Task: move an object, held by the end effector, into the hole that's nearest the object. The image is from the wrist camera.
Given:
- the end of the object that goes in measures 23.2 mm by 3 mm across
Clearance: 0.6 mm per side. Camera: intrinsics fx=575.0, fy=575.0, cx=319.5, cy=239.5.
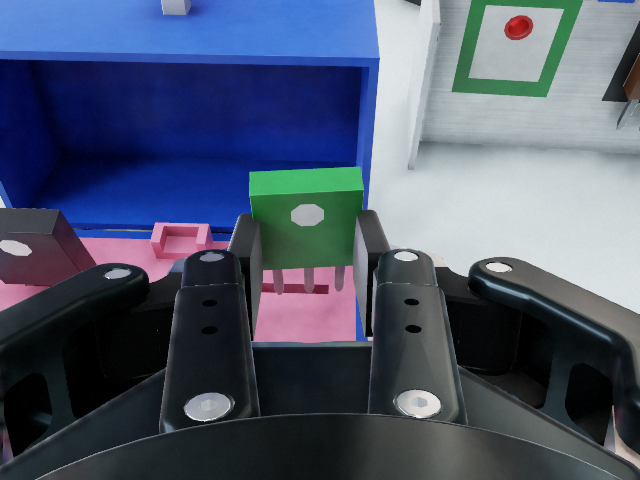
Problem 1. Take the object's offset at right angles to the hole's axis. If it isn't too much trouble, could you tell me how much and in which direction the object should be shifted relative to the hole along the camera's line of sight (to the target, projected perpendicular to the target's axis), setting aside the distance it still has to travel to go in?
6.9 mm away from the camera
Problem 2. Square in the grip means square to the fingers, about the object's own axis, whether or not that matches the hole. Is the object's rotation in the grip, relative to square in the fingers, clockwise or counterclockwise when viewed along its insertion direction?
Counterclockwise
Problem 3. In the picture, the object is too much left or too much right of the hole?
Too much right
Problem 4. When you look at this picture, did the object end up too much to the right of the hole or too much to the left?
right
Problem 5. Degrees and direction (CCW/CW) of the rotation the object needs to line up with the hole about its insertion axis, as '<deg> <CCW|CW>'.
6 CW
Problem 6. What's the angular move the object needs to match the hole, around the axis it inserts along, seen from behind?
6 degrees clockwise
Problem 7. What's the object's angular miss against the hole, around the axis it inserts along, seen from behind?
6 degrees counterclockwise
